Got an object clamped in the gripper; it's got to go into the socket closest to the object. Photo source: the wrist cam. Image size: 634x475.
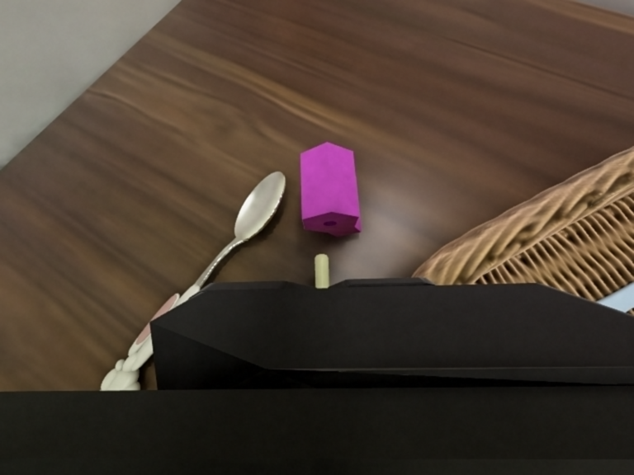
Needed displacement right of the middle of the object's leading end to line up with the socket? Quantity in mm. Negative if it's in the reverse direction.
6
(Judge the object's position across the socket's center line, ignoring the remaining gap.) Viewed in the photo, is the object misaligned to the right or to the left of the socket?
Left
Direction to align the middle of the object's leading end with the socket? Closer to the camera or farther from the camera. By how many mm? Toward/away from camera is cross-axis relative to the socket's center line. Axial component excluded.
farther, 2 mm
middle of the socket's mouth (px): [330, 223]
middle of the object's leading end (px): [321, 254]
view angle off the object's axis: 83.3°
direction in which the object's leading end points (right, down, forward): [-0.02, -0.98, 0.19]
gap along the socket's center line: 18 mm
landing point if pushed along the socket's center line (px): [320, 223]
